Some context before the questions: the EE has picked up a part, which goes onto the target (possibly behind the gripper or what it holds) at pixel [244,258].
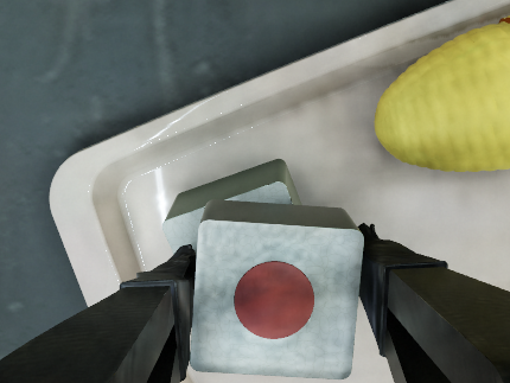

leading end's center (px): (272, 268)
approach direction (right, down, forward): [0.03, -0.26, 0.97]
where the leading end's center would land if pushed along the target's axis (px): (272, 255)
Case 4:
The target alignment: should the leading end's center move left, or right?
left
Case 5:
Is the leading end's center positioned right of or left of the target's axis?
right
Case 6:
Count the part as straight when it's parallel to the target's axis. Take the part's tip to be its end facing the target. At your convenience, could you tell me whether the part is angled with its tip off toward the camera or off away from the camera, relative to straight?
Away
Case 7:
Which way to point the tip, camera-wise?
Toward the camera.
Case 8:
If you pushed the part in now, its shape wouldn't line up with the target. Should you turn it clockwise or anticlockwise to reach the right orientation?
Turn it anticlockwise.
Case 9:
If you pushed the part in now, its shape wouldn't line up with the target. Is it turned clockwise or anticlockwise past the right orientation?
It's turned clockwise past it.
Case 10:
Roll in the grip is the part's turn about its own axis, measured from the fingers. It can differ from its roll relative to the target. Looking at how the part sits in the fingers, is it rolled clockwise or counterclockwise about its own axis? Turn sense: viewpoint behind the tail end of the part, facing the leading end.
clockwise
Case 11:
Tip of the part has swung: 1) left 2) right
1
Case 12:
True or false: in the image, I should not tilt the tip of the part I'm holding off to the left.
True
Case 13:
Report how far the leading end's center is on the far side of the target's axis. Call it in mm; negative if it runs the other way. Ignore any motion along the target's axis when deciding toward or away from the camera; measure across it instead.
-2
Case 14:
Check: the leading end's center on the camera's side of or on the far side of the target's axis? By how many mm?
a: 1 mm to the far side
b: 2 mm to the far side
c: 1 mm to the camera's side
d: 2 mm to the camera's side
d
